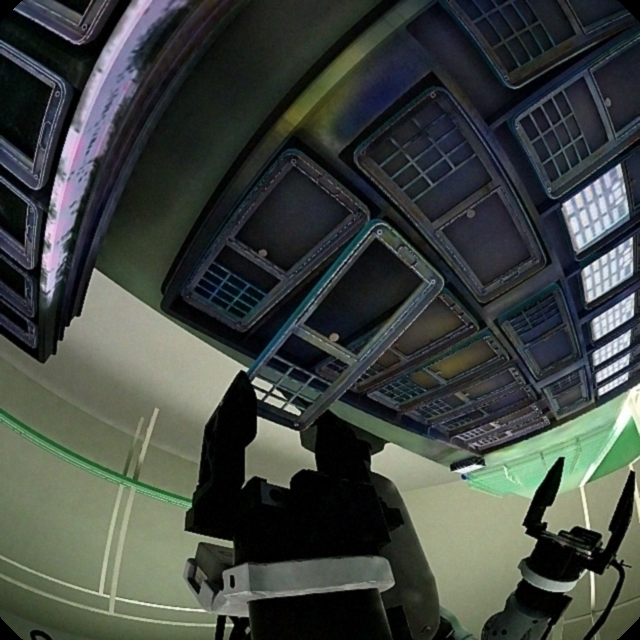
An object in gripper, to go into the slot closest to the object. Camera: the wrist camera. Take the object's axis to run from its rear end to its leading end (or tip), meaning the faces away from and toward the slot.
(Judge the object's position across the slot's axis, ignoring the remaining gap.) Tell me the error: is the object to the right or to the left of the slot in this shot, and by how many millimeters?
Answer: To the left, 3.6 millimeters
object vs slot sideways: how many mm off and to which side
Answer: 3.6 mm, left
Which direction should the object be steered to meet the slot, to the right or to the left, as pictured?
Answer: It should be steered to the right.
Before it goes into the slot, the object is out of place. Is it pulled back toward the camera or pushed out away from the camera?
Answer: Pulled back
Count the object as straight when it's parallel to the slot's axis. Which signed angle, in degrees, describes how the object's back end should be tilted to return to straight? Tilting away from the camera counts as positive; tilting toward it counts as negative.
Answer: +18°
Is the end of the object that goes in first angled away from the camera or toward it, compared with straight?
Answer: away
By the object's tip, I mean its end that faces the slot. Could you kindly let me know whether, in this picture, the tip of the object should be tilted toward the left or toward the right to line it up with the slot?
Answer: The tip should be tilted toward the right.
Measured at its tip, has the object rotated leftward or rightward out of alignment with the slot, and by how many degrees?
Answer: Leftward, 14°
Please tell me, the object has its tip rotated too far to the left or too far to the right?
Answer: Too far to the left.
